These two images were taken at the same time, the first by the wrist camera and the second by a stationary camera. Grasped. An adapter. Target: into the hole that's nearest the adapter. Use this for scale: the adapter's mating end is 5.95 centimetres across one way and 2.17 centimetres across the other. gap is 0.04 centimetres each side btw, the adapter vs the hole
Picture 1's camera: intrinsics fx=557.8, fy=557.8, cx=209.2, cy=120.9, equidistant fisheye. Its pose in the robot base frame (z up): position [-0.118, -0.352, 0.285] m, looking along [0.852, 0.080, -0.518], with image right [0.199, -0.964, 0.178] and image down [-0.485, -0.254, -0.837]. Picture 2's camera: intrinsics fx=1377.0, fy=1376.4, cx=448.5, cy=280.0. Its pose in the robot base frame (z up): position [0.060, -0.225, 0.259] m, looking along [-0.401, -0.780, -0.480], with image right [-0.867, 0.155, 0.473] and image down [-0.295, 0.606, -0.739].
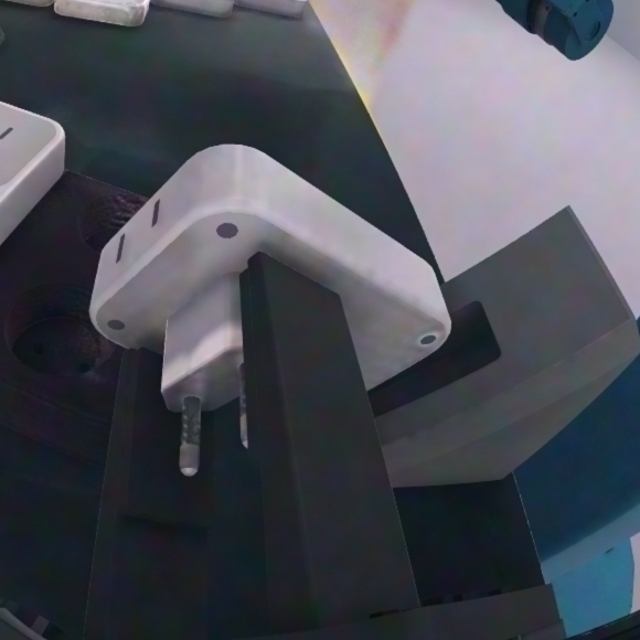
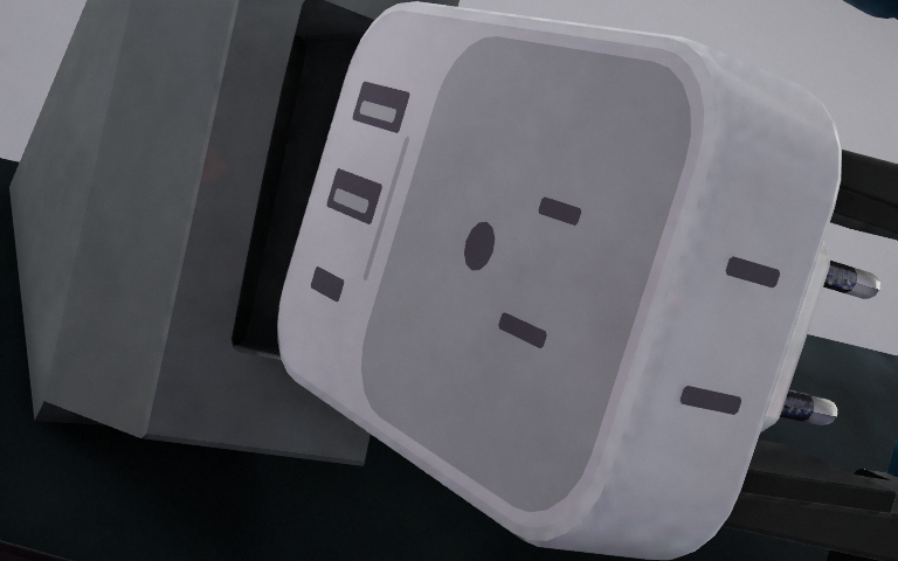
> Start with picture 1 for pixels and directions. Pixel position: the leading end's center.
(380, 353)
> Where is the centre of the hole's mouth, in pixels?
(407, 369)
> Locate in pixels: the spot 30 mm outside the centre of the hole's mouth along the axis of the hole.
(362, 343)
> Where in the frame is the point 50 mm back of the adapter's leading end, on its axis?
(255, 293)
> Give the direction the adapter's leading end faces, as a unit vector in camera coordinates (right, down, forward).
[0.79, 0.52, 0.33]
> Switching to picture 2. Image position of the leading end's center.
(366, 193)
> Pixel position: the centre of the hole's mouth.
(319, 185)
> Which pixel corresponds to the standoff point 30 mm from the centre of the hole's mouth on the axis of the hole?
(430, 192)
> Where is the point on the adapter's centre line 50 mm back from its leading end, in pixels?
(546, 263)
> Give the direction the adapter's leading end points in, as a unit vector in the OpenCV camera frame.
[-0.51, -0.23, 0.83]
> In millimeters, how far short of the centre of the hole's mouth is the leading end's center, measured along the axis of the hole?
15.9 mm
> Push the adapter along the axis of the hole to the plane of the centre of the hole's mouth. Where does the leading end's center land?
(311, 189)
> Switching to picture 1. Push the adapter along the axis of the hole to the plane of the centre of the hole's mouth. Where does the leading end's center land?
(402, 366)
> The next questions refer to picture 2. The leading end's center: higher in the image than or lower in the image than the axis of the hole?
lower
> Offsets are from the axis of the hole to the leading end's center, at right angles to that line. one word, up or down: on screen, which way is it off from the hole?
down
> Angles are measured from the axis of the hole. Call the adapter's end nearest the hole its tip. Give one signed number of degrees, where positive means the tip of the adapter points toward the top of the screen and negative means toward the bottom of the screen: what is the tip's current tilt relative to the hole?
8
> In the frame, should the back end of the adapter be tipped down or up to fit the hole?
up
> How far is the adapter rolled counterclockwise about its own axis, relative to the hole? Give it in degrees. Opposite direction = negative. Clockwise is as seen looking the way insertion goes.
0
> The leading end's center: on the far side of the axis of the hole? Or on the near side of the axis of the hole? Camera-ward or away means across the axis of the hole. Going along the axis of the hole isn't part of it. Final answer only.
near side
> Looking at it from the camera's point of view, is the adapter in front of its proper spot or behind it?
front
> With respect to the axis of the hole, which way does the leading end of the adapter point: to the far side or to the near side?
far side
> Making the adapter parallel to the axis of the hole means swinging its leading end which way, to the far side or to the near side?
near side
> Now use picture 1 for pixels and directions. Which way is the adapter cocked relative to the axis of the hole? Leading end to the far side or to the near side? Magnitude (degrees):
near side, 11°
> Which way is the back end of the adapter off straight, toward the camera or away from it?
Away from the camera, by 11°.
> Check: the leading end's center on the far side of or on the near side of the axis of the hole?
far side
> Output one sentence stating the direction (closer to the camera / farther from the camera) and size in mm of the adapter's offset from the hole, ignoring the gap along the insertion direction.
The adapter is 1.9 mm farther from the camera.
